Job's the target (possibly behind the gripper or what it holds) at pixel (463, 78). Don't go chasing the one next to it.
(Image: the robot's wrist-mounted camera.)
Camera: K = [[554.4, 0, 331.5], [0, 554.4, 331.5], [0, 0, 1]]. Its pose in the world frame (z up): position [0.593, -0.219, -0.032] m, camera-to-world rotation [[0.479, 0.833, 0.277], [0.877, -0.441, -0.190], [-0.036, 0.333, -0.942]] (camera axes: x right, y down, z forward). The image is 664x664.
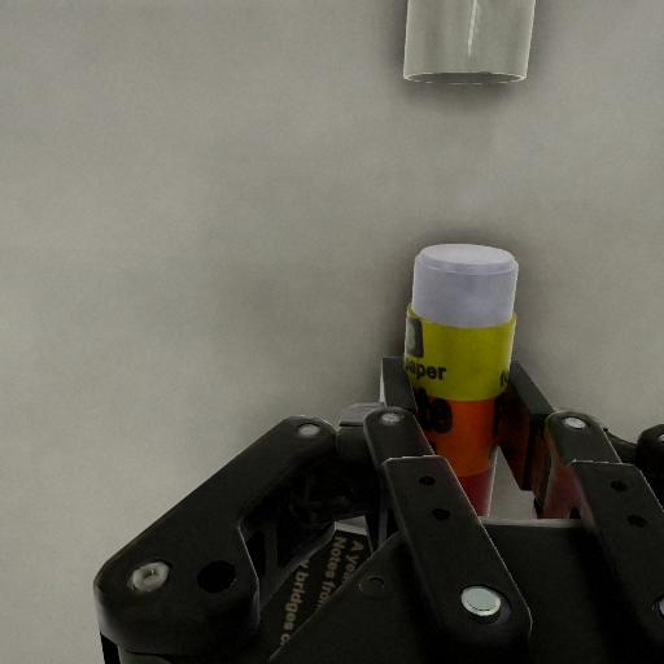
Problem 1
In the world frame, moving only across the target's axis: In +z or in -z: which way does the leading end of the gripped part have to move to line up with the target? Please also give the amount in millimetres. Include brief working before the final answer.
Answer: Move right ≈ -5.1 mm, along [0.49, 0.85, 0.19]
Move away from the camera ≈ 1.8 mm, along [0.10, 0.16, -0.98]
z: -5.1 × 0.19 + 1.8 × -0.98 = -2.7 mm
Final answer: -z, 2.7 mm
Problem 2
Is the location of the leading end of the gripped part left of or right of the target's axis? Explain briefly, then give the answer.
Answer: Leading end at [466, 253], target at [463, 78]
Gap along the axis ≈ 42.2 mm
Pushed straight in, it lands at [485, 77]
Its miss has a component of 21.9 px right
Scale that way ≈ 4.27 px/mm
Offset = 21.9 / 4.27 = 5.1 mm
Final answer: right
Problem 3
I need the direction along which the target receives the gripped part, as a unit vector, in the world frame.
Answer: [-0.87, 0.50, 0.00]
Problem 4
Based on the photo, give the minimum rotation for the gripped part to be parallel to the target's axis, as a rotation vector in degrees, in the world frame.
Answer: [-1, -2, -1]
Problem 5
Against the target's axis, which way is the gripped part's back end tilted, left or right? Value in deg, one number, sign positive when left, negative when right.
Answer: 0
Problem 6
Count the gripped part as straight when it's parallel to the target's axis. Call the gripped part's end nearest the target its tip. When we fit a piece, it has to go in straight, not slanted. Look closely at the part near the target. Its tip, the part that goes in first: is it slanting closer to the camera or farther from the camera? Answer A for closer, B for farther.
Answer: A
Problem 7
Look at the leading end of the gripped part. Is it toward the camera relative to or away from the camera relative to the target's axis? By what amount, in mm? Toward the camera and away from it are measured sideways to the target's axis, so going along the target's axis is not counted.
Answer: Hard to tell from this view: probably between 4.0 mm toward and 9.0 mm away. A closer look or another angle would help.
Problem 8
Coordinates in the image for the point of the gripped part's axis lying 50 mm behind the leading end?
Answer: [450, 418]
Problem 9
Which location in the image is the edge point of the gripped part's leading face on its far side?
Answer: [466, 243]
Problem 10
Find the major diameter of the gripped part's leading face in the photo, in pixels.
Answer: 95 px
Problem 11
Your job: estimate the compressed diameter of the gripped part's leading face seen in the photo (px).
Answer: 21 px
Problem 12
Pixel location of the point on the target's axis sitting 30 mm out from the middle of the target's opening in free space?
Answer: [451, 204]
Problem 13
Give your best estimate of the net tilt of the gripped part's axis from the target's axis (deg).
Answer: 2°
